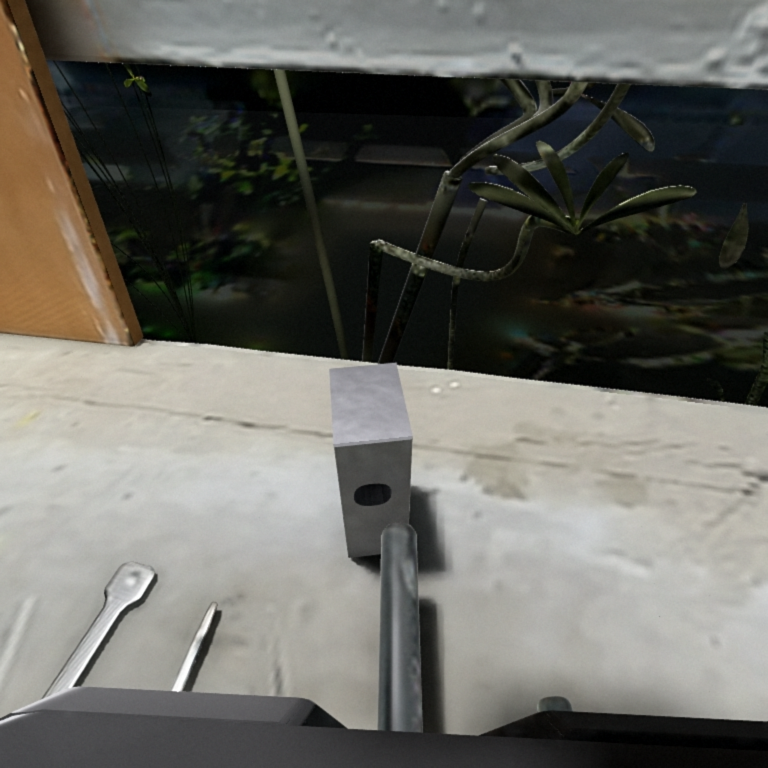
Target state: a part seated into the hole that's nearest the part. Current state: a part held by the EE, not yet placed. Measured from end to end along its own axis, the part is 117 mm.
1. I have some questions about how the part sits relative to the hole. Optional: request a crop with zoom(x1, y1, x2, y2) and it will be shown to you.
zoom(320, 440, 550, 670)
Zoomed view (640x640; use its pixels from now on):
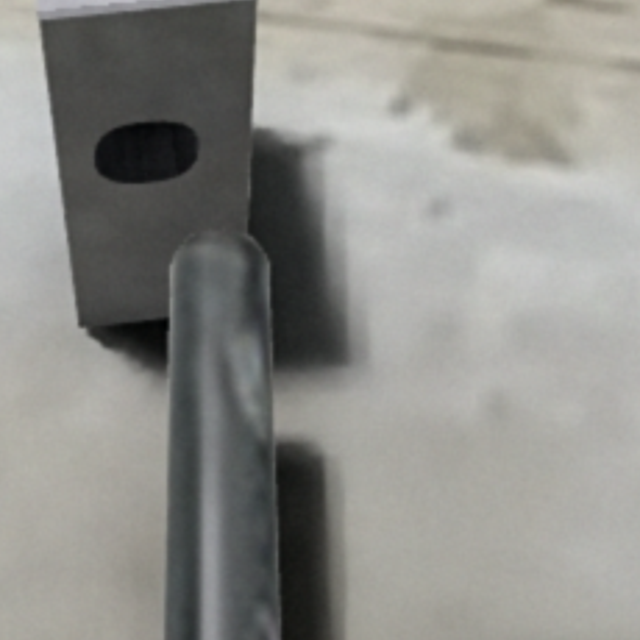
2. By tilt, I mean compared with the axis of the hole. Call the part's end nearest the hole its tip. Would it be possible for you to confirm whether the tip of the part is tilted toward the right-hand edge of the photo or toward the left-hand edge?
It is tilted toward the right-hand edge.
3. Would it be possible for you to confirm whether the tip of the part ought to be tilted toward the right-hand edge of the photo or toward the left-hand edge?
It ought to be tilted toward the left-hand edge.
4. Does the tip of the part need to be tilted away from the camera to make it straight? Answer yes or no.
yes
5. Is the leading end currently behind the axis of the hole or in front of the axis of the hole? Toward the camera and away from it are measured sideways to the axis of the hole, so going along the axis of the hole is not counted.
Behind
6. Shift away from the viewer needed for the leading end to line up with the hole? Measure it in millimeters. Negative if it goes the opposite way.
-1.9
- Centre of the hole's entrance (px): (146, 153)
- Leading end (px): (219, 243)
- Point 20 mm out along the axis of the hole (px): (171, 353)
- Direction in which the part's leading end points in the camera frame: [0.02, -0.74, 0.67]
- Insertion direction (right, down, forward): [-0.12, -0.67, 0.73]
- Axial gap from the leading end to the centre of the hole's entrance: 9.5 mm
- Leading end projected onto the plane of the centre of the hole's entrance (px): (205, 155)
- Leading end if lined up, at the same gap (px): (157, 242)
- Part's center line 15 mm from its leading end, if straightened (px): (245, 405)
